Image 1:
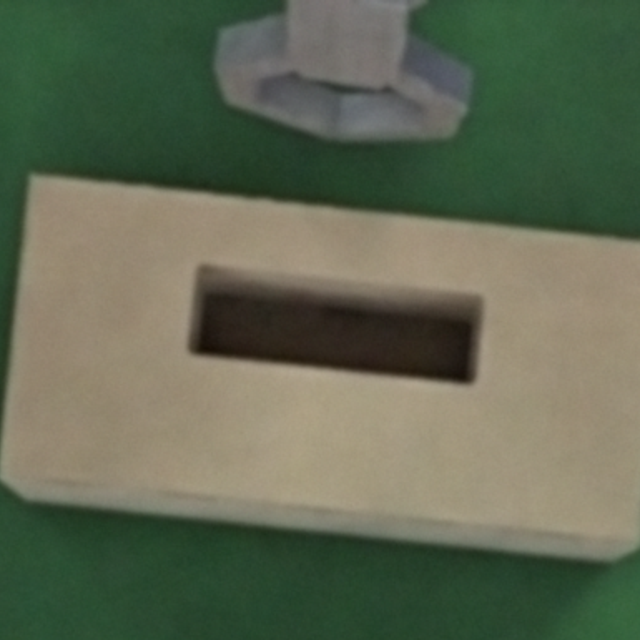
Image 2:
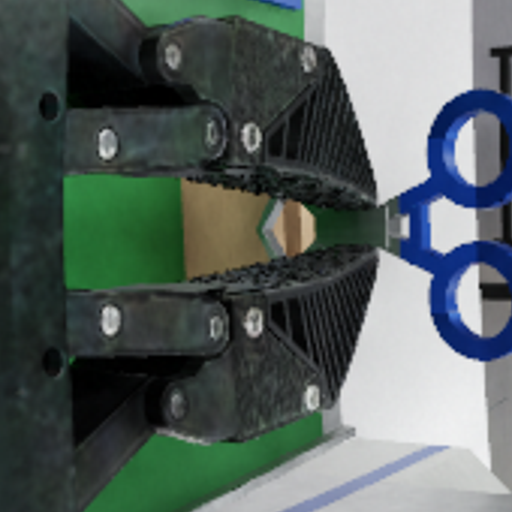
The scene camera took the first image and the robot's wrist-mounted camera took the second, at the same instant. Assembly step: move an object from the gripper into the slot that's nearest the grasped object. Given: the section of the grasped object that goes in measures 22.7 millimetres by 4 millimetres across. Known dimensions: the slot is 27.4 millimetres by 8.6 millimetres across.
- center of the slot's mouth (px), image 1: [336, 324]
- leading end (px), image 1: [339, 120]
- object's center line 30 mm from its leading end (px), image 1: [348, 18]
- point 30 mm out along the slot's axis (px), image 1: [339, 283]
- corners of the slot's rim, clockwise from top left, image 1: [195, 263], [485, 294], [476, 385], [186, 354]
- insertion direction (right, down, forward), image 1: [-0.06, 0.04, 1.00]
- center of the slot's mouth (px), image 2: [292, 219]
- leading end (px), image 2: [260, 229]
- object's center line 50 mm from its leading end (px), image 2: [412, 226]
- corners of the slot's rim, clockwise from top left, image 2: [282, 172], [299, 172], [303, 266], [286, 269]
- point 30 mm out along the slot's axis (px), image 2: [381, 217]
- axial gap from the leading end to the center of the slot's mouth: 2.7 mm
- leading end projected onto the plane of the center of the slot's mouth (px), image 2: [253, 229]
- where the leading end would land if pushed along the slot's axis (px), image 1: [339, 125]
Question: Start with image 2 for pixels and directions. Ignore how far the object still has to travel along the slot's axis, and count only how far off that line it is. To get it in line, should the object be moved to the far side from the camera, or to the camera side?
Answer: To the far side from the camera, 18.6 mm.
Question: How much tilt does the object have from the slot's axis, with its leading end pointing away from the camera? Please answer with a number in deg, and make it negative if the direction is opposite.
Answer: +6
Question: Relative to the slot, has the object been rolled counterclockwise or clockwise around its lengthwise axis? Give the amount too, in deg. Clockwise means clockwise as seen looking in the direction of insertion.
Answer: clockwise, 3°
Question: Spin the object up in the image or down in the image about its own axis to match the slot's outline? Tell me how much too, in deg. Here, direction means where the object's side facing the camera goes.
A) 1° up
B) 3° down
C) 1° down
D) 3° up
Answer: B
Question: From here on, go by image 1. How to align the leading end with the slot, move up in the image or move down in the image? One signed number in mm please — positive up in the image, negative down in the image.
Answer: -18.8
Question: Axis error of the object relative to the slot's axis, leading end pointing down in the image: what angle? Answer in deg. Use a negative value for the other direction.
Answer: +6
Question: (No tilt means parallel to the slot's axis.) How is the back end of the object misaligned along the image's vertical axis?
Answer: Tilted up
